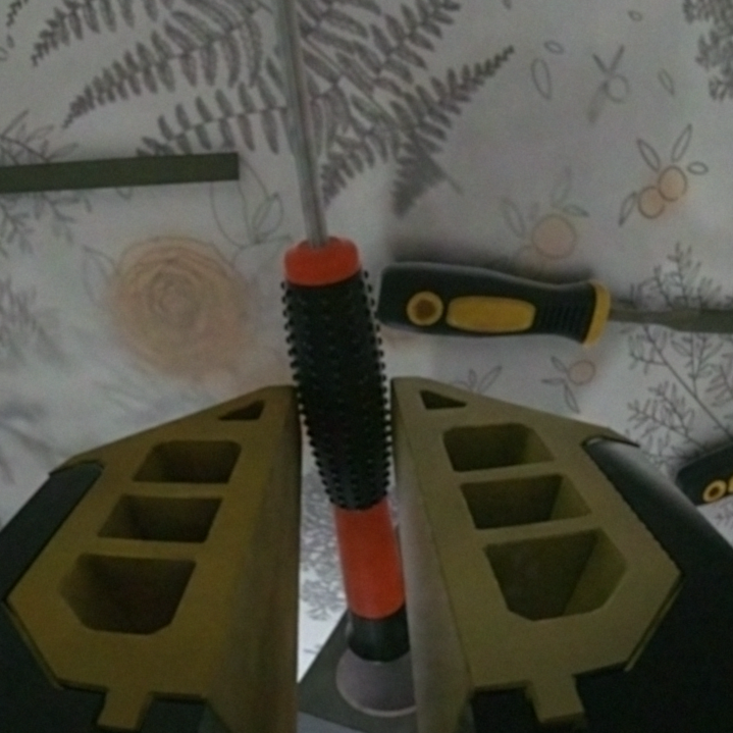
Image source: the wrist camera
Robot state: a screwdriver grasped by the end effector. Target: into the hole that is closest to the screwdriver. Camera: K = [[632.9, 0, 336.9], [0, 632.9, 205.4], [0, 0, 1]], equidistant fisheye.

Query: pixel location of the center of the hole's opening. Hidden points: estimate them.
[391, 670]
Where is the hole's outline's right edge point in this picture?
[441, 659]
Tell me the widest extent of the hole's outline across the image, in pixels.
102
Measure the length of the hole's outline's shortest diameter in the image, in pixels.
77
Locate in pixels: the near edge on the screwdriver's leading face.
[388, 665]
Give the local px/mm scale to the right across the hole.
4.7
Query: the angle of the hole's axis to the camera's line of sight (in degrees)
33.3
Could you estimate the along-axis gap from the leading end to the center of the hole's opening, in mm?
2.1
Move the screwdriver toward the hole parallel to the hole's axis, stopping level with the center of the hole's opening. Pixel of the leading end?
[383, 642]
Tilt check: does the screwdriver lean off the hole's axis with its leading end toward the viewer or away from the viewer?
Away
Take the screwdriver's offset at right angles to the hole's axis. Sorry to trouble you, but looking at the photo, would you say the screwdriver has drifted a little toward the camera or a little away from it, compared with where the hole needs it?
away
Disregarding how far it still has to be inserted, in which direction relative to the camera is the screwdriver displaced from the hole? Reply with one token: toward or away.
away
